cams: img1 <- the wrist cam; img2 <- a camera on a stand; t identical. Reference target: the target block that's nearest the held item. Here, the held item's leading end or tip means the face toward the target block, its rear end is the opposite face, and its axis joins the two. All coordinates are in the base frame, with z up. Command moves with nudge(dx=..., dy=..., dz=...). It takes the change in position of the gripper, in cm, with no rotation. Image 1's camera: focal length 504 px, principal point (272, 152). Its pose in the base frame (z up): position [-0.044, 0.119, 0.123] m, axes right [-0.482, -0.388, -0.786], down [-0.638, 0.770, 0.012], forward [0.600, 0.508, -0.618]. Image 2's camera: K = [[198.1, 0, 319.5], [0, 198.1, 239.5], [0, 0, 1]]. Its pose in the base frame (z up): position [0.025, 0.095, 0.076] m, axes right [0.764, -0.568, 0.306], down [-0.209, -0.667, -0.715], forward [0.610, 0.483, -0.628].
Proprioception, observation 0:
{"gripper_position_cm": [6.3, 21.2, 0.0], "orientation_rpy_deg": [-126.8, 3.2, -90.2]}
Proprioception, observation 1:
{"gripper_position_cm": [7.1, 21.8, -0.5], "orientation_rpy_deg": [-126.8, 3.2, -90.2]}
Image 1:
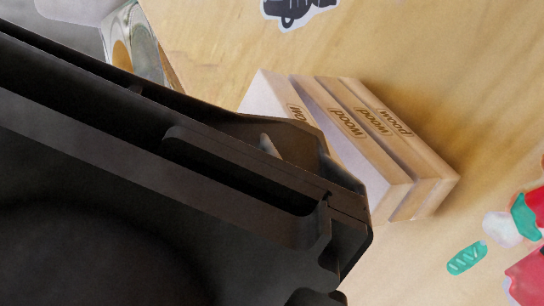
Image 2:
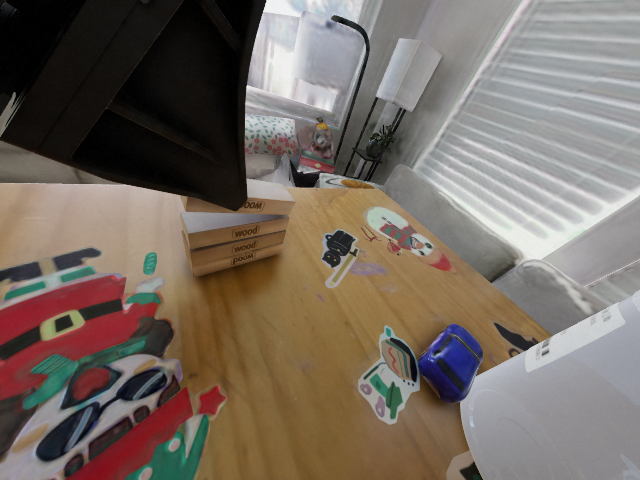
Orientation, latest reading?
[-126.8, 3.2, -90.2]
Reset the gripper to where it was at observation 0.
nudge(dx=-0.8, dy=-0.6, dz=0.5)
